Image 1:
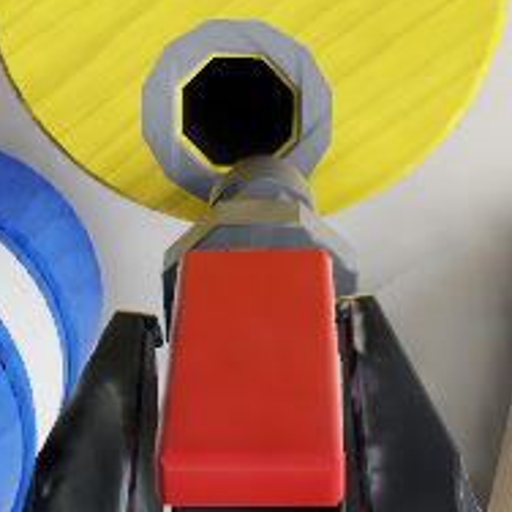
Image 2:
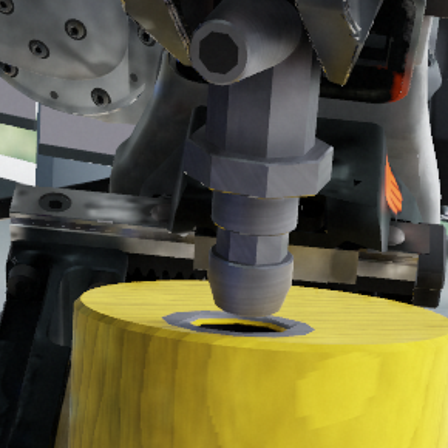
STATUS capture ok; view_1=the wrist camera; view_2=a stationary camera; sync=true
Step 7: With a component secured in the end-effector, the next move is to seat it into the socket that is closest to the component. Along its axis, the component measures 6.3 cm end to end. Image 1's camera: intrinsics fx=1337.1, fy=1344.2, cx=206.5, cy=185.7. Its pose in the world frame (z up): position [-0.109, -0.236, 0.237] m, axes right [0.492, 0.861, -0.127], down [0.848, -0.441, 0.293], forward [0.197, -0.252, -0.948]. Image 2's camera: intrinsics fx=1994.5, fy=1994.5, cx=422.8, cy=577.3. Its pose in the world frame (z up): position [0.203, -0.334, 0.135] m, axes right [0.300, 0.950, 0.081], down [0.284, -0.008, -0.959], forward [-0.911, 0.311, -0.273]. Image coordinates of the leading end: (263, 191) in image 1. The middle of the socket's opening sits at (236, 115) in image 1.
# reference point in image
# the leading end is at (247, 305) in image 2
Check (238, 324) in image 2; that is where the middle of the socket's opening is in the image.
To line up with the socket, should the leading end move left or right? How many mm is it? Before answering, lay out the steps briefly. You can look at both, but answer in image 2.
Leading end at (247, 305), socket at (238, 324)
Gap along the axis ≈ 4.0 mm
Pushed straight in, it lands at (246, 333)
Its miss has a component of 7.9 px right
Scale that way ≈ 6.88 px/mm
Offset = 7.9 / 6.88 = 1.1 mm
=> Left, 1.1 mm
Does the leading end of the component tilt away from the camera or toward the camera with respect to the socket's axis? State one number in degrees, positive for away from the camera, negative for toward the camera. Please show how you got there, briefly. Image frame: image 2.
If it were straight, the component would be seen about 82° from end-on
It's seen about 70° from end-on
Its rear end leans 82 - 70 = 12° toward the camera, so its leading end points away from the camera
=> 12
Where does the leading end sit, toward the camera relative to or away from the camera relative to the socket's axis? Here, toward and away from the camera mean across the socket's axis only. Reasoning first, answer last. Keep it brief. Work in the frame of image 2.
Image 2: leading end at (247, 305), socket at (238, 324)
Image 1: leading end at (263, 191), socket at (236, 115)
Let g be the gap along the axis, d the offset away from image 2's camera, and s the offset to the right in image 2
s ≈ 1.1 mm
In image 2 it looks 2.7 mm out along the axis: 0.99 g + 0.16 d = 2.7
In image 1 it looks 6.7 mm out along the axis: 0.26 g - 0.75 d - 0.61 s = 6.7
Solving: g = 4.1 mm, d = -8.4 mm
=> Toward
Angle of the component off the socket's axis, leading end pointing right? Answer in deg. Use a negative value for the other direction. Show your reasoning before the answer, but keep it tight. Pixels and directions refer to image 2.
Leading end at (247, 305)
30 mm back along its center line: (263, 98)
If it were straight, that would be at (259, 91)
The difference has a component of 3.8 px right
At about 7.29 px/mm, that's 3.8 / 7.29 = 0.5 mm
Its rear end leans asin(0.5 / 30) = 1° that way, so its leading end points left
=> -1
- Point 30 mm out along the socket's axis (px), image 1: (202, 193)
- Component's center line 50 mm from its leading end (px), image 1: (255, 489)
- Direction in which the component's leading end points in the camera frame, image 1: [0.05, -0.48, 0.88]
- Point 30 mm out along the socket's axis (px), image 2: (250, 117)
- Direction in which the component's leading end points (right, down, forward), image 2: [-0.11, 0.88, 0.46]
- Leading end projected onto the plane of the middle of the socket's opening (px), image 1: (266, 181)
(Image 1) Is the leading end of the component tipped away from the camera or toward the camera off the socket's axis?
Toward
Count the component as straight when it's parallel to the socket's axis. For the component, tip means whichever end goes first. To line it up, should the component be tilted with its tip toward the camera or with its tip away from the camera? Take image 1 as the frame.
Tilt it 9° with its tip away from the camera.
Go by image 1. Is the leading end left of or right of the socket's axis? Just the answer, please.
Right
